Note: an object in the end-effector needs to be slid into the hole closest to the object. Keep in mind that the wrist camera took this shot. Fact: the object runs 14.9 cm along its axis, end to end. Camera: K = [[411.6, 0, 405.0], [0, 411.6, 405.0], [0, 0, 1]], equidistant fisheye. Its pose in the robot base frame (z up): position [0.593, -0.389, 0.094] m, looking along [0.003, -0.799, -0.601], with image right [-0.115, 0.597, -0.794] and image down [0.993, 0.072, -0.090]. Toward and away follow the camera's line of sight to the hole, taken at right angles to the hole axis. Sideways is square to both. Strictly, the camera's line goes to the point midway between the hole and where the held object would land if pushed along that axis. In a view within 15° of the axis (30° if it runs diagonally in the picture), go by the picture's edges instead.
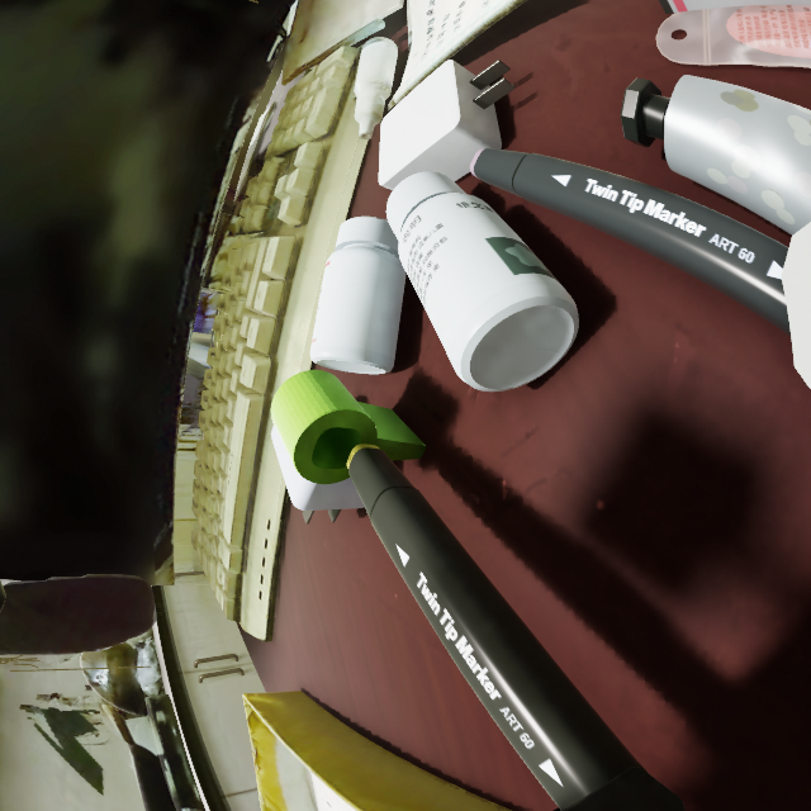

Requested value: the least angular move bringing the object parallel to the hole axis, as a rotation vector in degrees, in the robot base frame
[-4, 2, -1]
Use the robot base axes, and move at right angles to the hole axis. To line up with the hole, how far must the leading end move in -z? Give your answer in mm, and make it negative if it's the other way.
-9.9
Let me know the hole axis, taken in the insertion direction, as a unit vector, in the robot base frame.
[-0.42, -0.91, 0.00]
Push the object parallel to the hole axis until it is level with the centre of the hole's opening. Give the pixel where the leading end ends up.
(361, 455)
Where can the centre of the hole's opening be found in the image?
(336, 448)
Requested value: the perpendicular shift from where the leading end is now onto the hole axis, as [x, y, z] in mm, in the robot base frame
[-1.9, 0.9, 9.9]
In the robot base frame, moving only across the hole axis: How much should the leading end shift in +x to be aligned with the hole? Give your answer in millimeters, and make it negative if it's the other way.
-1.9
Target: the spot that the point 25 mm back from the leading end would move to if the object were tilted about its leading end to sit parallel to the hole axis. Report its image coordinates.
(399, 507)
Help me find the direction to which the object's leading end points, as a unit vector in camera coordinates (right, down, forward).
[-0.43, -0.46, 0.77]
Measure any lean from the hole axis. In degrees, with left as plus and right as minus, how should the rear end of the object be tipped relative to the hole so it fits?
-2.4°
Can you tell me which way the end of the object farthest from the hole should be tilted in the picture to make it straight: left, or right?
Right
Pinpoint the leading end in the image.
(363, 457)
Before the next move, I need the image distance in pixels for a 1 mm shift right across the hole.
3.1
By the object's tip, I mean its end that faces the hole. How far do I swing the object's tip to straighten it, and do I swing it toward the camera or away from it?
4.1°, toward the camera
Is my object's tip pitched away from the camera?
Yes.
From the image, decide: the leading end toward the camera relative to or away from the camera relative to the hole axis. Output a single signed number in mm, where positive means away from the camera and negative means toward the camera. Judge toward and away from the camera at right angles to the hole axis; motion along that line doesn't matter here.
+8.6
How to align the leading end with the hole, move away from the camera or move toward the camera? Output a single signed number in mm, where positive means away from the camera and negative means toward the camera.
-8.6
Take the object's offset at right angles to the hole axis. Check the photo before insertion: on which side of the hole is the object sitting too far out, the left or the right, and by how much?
The right, 5.4 mm
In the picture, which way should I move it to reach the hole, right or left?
left
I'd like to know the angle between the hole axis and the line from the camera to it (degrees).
42.4
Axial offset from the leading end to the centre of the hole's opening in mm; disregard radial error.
1.2 mm
